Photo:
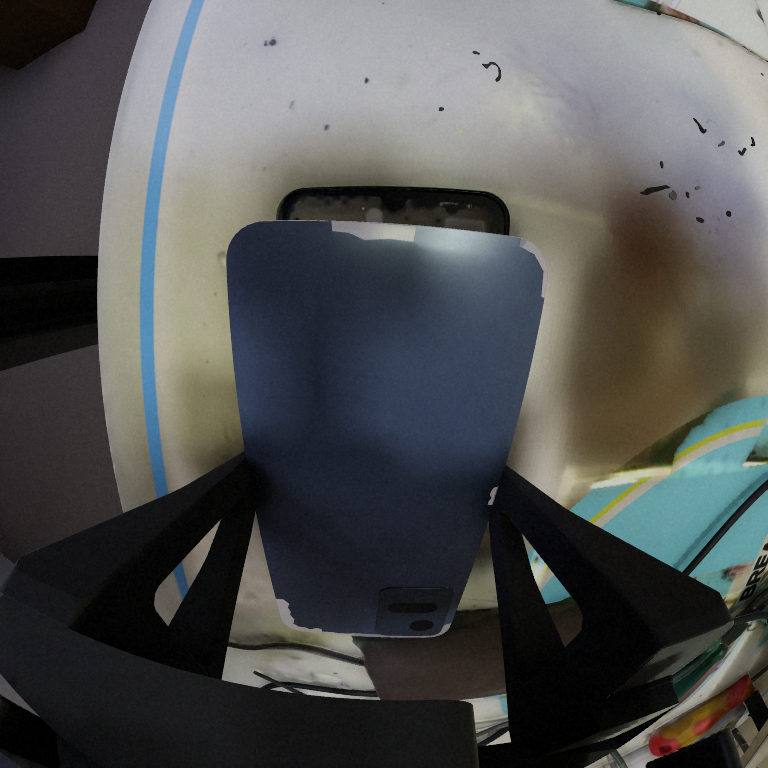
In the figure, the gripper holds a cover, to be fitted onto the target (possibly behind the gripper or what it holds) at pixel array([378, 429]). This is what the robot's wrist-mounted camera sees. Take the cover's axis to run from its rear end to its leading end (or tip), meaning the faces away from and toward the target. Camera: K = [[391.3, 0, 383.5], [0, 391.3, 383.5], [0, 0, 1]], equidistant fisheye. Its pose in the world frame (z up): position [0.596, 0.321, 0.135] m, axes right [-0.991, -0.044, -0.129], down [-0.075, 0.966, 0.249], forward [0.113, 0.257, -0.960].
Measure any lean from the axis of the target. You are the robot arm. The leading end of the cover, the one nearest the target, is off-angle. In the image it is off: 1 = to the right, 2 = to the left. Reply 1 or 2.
2
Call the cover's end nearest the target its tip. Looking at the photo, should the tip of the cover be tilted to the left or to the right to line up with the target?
To the right.
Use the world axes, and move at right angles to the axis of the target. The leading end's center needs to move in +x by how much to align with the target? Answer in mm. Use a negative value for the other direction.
3.0
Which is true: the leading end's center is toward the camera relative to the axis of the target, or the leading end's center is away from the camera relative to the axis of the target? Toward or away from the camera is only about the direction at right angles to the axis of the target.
Away
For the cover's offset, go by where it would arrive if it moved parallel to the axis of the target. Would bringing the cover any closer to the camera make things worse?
No
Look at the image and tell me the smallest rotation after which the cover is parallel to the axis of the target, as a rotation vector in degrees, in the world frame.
[11, 8, 0]
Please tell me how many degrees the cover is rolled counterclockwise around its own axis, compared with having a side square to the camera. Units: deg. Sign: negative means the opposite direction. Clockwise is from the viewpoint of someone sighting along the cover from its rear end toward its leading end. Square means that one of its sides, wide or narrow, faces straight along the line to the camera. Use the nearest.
-1
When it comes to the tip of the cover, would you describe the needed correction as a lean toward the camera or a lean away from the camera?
Away
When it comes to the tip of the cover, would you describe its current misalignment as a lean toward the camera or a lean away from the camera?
Toward
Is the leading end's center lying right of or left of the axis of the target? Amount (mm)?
Right, 6.2 mm
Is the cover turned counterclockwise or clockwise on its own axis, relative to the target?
Clockwise
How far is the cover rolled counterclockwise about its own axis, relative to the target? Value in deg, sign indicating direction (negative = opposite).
-2
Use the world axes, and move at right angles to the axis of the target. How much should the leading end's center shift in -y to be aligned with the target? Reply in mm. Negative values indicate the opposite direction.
13.3
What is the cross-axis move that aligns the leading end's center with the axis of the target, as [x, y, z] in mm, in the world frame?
[3.0, -13.3, 0.0]
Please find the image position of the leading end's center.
[372, 508]
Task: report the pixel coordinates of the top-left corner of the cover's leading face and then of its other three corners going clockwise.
[226, 221], [551, 242], [447, 631], [283, 623]
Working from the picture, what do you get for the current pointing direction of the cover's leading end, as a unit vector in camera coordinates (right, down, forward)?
[0.00, -0.44, 0.90]
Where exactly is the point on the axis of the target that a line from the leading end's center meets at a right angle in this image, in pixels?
[363, 467]
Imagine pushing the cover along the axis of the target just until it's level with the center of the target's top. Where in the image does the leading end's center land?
[385, 464]
